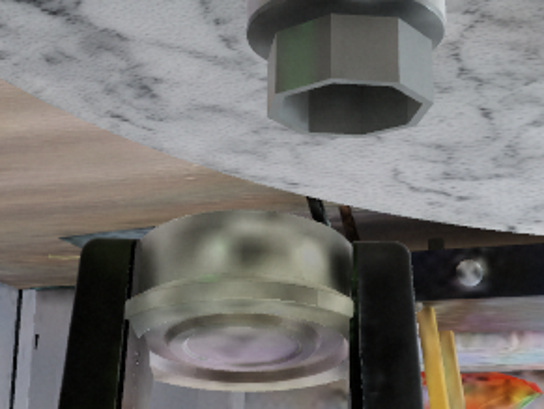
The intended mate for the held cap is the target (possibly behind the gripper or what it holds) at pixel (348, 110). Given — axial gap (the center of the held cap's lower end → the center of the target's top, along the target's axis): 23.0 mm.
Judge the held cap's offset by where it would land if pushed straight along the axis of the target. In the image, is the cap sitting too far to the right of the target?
No
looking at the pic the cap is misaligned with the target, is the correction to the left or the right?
to the right
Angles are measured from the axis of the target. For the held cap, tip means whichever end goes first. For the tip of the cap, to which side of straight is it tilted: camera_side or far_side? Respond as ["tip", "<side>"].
["tip", "far_side"]
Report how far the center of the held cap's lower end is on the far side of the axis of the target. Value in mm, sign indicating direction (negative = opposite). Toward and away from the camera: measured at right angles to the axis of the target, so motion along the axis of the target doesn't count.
-7.3
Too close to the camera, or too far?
Too close.
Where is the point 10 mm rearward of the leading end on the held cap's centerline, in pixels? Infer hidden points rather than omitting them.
x=242, y=329
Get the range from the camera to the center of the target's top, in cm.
15.2 cm
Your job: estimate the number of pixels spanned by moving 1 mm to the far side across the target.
2.6
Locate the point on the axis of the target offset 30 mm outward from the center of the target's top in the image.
x=350, y=320
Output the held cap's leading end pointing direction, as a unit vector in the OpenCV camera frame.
[0.03, -0.90, 0.43]
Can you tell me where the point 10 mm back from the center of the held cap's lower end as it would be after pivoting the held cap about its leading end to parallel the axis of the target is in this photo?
x=242, y=332
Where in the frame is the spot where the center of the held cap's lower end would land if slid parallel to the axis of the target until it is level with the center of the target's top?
x=247, y=91
